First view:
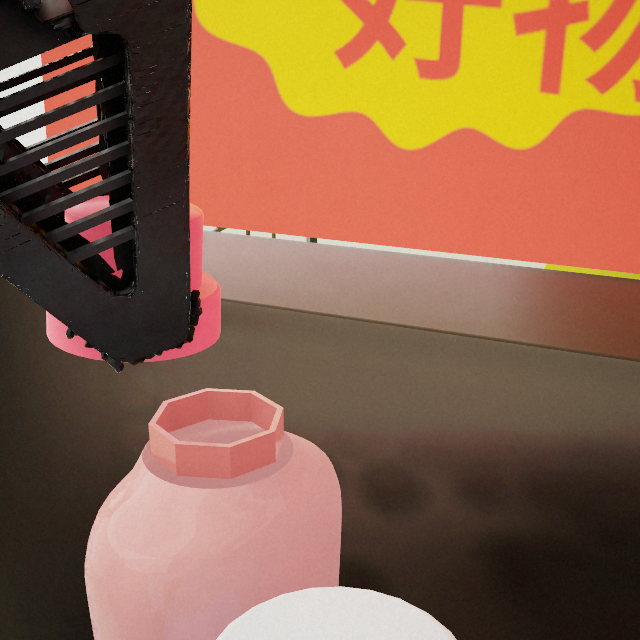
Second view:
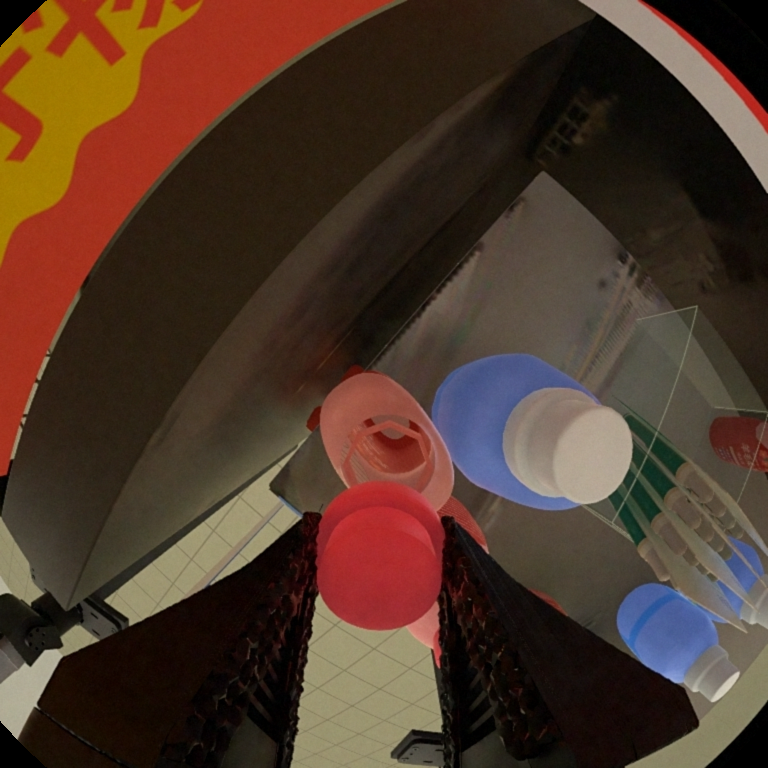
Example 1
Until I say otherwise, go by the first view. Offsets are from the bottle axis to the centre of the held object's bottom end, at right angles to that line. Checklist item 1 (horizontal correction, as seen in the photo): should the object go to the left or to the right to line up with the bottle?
Right
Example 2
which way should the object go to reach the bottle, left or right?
right
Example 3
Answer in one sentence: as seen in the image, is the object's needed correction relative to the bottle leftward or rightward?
Its needed correction is rightward.
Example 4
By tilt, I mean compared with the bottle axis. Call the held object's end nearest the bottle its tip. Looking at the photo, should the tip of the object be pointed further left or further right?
It should be pointed further right.
